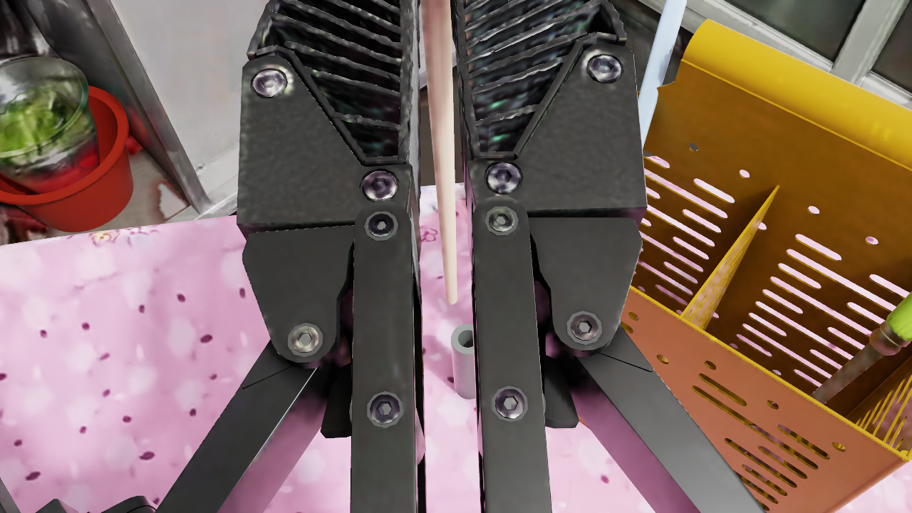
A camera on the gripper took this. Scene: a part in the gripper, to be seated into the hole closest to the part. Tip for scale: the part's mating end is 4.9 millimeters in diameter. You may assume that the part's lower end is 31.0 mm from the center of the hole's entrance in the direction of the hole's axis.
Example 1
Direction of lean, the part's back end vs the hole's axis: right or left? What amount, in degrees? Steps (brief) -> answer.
Lower end at x=451, y=300
50 mm back along its center line: x=448, y=243
If it were straight, that would be at x=446, y=230
The difference has a component of 1.3 px right
At about 2.84 px/mm, that's 1.3 / 2.84 = 0.5 mm
Its back end leans asin(0.5 / 50) = 1° that way, so its lower end points left
=> Right, 1°
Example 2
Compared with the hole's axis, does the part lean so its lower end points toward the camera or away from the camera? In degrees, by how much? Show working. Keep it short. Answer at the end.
Lower end at x=451, y=300
50 mm back along its center line: x=448, y=243
If it were straight, that would be at x=446, y=230
The difference has a component of 12.6 px toward the camera
At about 2.34 px/mm, that's 12.6 / 2.34 = 5.4 mm
Its back end leans asin(5.4 / 50) = 6° that way, so its lower end points away from the camera
=> Away, 6°
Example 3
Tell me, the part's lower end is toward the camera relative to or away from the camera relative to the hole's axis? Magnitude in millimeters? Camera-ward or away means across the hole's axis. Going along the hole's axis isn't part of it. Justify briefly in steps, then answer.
Lower end at x=451, y=300, hole at x=467, y=338
Gap along the axis ≈ 31.0 mm
Pushed straight in, it lands at x=454, y=335
Its miss has a component of 4.0 px away from the camera
Scale that way ≈ 2.03 px/mm
Offset = 4.0 / 2.03 = 2.0 mm
=> Away, 2.0 mm
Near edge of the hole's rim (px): x=468, y=347
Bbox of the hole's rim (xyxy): [457, 329, 477, 347]
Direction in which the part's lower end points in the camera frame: [0.02, 0.45, 0.89]
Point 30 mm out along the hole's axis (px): x=466, y=305
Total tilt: 6°
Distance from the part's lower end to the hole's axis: 6.2 mm
